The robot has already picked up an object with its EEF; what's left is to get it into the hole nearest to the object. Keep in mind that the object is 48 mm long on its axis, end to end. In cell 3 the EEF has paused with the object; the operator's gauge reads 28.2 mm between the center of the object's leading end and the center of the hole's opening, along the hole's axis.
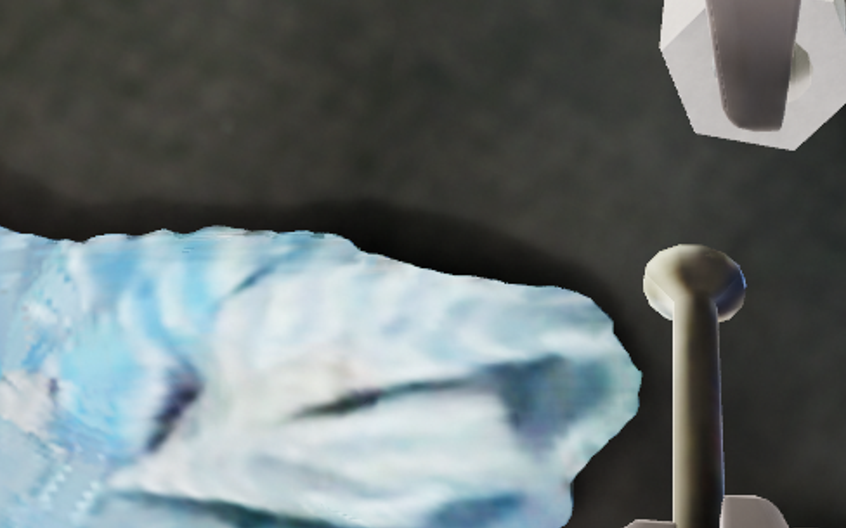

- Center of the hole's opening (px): (762, 69)
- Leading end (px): (694, 278)
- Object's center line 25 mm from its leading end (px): (685, 509)
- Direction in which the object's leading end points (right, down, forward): [0.02, -0.47, 0.88]
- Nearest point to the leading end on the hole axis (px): (762, 256)
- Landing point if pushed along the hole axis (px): (705, 89)
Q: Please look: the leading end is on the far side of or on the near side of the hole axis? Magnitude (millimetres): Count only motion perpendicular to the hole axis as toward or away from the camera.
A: Far side, 2.4 mm
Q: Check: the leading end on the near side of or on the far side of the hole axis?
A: Far side
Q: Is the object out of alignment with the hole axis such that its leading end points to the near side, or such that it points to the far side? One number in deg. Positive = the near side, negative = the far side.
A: -1
